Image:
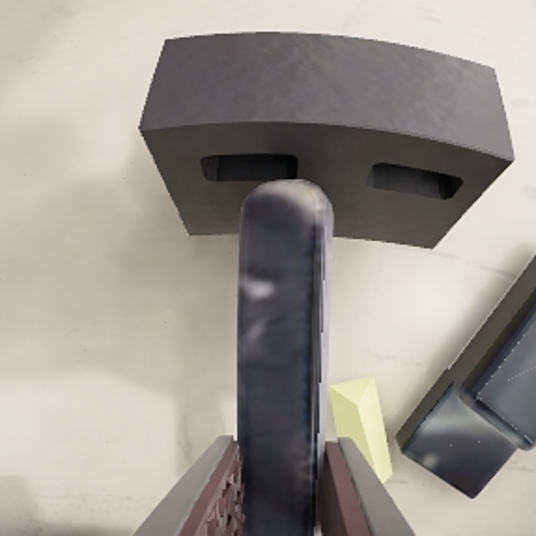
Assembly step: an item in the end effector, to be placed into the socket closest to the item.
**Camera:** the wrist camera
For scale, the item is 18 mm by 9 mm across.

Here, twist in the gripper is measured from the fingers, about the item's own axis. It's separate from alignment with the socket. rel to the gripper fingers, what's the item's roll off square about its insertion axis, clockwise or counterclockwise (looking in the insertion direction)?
counterclockwise
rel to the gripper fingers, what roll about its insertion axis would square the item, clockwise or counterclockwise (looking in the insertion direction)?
clockwise
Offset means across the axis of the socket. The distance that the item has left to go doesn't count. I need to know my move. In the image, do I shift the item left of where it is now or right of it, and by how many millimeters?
Left of it, 8 mm
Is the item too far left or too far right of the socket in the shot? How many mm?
Right, 8 mm
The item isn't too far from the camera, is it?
Yes, it is.
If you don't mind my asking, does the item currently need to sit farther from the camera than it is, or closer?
closer
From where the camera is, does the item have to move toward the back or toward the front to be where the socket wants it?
front
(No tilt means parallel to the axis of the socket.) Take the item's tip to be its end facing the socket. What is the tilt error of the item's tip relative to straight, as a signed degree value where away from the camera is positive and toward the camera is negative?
-11.7°
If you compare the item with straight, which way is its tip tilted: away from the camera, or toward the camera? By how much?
Toward the camera, 11.7 degrees
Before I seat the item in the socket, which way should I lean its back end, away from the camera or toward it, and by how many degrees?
Toward the camera, by 11.7 degrees.
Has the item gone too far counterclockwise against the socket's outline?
Yes
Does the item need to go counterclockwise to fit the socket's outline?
No
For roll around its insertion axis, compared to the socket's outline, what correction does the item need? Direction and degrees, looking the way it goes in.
Clockwise 17.0°
